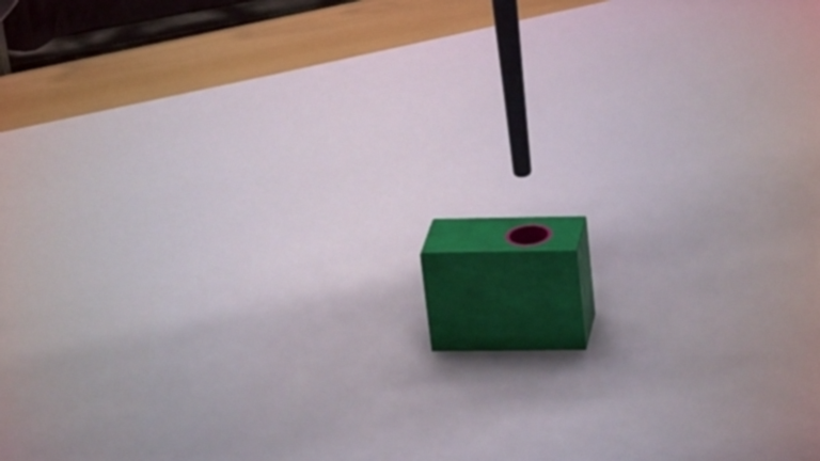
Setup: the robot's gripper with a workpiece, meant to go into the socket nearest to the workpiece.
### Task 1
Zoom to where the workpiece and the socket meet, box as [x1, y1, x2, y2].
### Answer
[410, 70, 620, 280]
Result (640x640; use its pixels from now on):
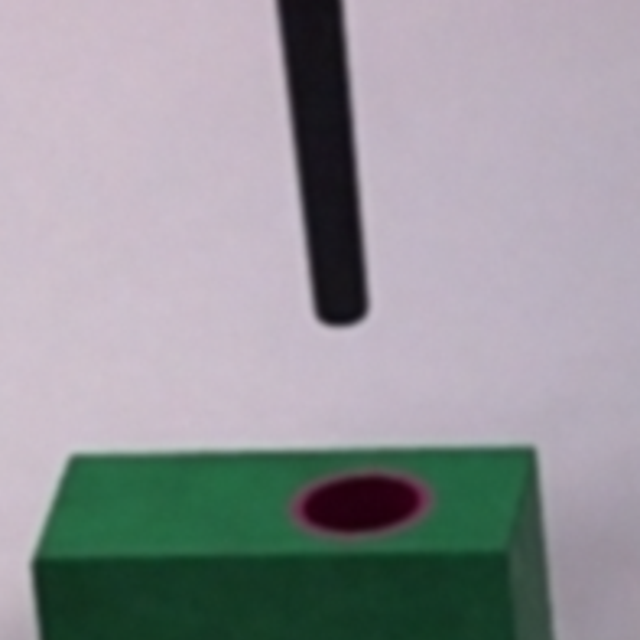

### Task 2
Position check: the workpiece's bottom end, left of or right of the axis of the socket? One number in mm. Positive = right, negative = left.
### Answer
0

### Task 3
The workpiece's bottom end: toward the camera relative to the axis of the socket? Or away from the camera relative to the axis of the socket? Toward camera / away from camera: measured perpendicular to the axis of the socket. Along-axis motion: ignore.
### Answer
Toward

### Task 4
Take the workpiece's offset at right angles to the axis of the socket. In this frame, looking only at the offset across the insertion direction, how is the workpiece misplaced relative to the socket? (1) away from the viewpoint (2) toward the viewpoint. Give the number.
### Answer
2

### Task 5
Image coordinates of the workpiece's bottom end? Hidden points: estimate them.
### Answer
[342, 319]

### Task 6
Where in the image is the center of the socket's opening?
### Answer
[361, 504]

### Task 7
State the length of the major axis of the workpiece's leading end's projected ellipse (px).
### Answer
56 px

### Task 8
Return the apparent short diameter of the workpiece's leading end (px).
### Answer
25 px

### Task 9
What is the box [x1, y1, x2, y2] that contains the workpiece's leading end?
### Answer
[314, 306, 370, 332]

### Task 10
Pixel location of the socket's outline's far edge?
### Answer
[358, 477]

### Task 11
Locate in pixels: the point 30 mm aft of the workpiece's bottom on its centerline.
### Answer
[313, 33]

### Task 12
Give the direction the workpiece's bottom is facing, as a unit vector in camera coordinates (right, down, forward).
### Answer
[0.11, 0.88, 0.46]

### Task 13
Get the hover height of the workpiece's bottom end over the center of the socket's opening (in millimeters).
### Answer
22 mm

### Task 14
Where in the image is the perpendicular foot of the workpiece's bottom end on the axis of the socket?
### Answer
[339, 295]

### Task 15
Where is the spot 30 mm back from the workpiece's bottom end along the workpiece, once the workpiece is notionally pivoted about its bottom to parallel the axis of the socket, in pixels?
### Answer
[313, 31]

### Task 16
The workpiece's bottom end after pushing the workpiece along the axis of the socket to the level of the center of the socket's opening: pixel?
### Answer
[364, 529]
